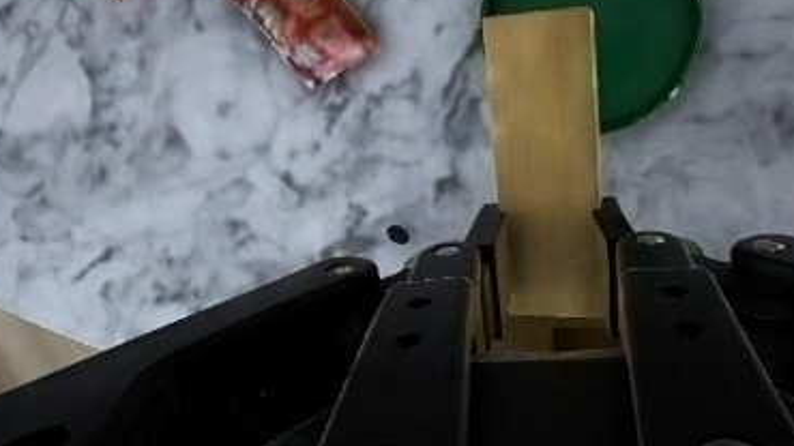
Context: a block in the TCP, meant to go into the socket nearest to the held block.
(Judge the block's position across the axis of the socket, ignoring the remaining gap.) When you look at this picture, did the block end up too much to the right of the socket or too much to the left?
left
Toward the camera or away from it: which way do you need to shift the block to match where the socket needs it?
Away
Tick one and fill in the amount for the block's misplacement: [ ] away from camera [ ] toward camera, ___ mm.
Toward camera, 7 mm
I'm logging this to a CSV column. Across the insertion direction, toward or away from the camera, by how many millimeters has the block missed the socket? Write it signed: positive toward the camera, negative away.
7
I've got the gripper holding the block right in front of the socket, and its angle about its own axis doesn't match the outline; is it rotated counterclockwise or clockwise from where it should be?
It's rotated 4.7° clockwise from where it should be.
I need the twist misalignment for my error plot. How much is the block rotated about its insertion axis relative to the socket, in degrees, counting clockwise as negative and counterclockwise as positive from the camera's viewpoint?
-4.7°
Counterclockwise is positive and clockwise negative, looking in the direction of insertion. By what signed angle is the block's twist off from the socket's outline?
-4.7°
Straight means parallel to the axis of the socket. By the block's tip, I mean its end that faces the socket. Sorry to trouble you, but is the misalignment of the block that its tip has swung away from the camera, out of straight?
No
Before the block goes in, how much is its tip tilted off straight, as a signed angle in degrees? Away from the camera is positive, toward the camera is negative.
-14.3°
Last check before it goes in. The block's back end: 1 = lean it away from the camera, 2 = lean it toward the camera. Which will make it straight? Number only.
2
